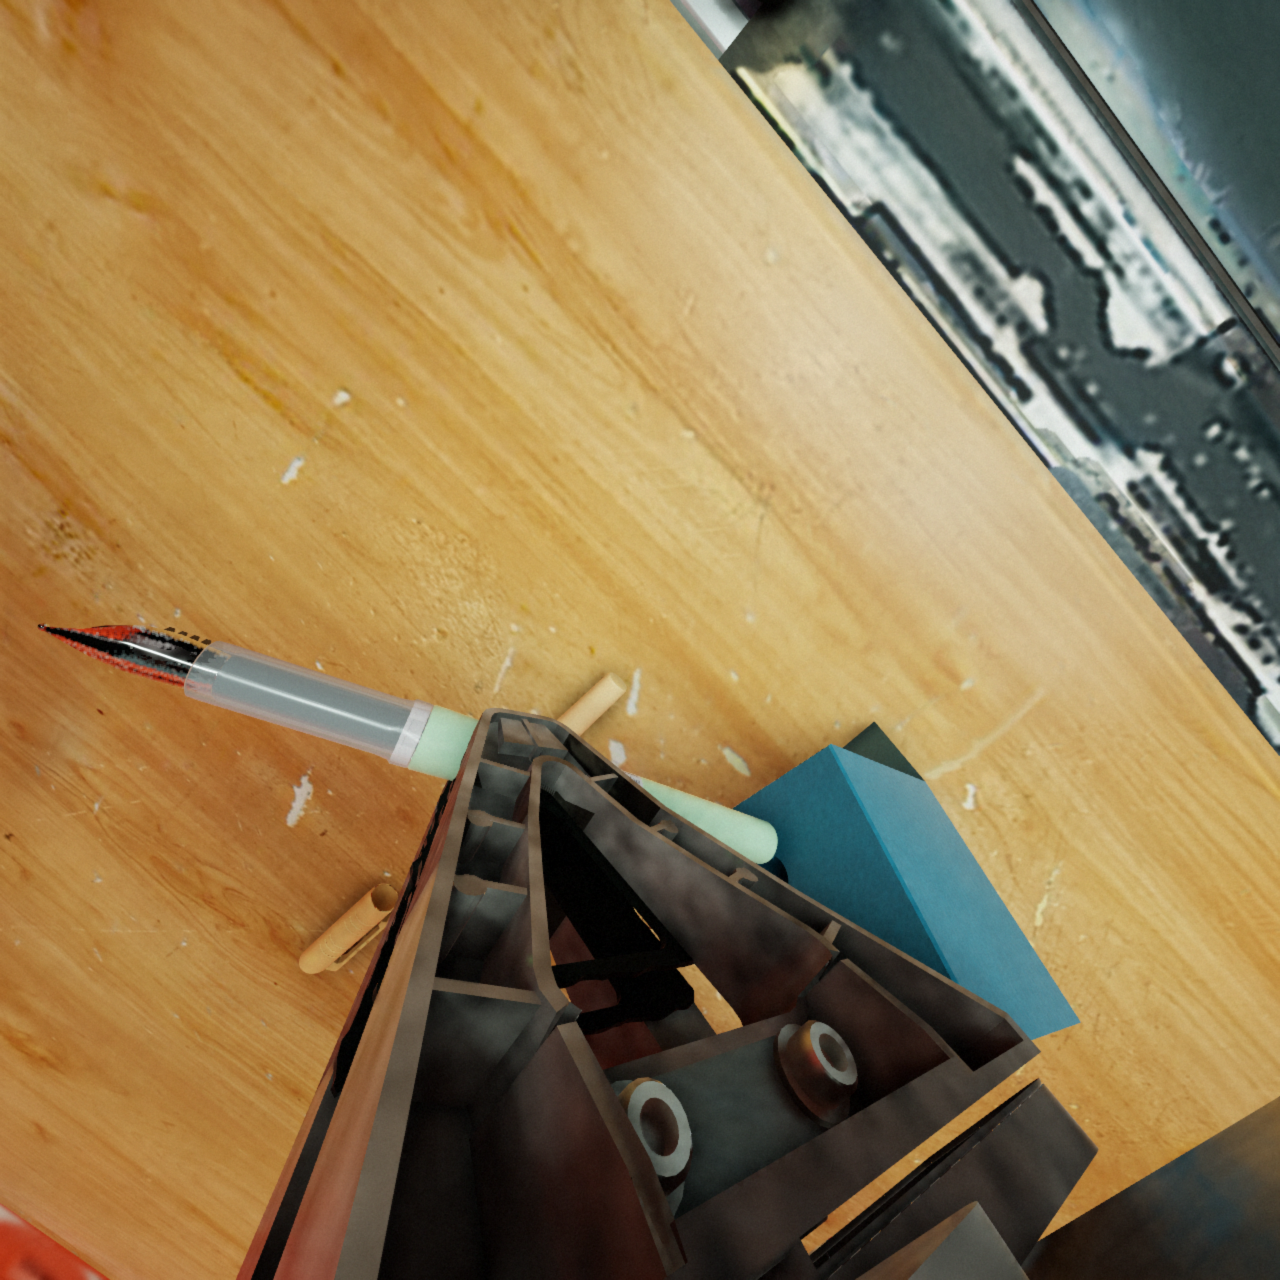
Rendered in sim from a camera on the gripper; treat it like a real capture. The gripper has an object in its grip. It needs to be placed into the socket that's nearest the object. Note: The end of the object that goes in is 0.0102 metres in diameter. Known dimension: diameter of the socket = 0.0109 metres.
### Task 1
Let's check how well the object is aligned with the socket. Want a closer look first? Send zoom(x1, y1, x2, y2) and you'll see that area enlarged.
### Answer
zoom(640, 710, 860, 930)
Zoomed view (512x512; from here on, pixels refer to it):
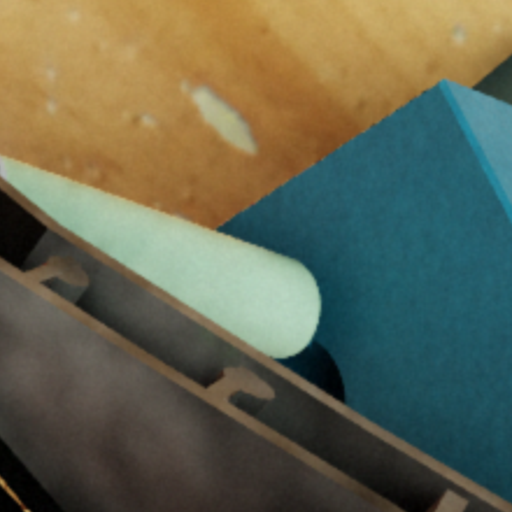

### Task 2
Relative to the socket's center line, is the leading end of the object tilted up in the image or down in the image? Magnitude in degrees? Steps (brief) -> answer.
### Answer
Leading end at x=291, y=310
20 mm back along its center line: x=125, y=258
If it were straight, that would be at x=153, y=286
The difference has a component of 25.6 px up in the image
At about 11.68 px/mm, that's 25.6 / 11.68 = 2.2 mm
Its tail end leans asin(2.2 / 20) = 6° that way, so its leading end points down in the image
=> 6° down

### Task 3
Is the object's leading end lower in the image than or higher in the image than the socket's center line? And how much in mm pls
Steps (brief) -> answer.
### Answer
Leading end at x=291, y=310, socket at x=297, y=395
Gap along the axis ≈ 2.1 mm
Pushed straight in, it lands at x=305, y=312
Its miss has a component of 83.2 px up in the image
Scale that way ≈ 10.99 px/mm
Offset = 83.2 / 10.99 = 7.6 mm
=> 7.6 mm higher

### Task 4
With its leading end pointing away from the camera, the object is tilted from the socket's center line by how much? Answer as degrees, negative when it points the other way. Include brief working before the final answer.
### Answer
If it were straight, the object would be seen about 37° from end-on
It's seen about 50° from end-on
Its tail end leans 50 - 37 = 13° farther from the camera, so its leading end points closer to the camera
=> -13

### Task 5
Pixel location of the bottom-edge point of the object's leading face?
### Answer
x=286, y=361

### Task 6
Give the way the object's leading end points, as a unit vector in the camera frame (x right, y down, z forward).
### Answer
[0.86, 0.38, 0.35]
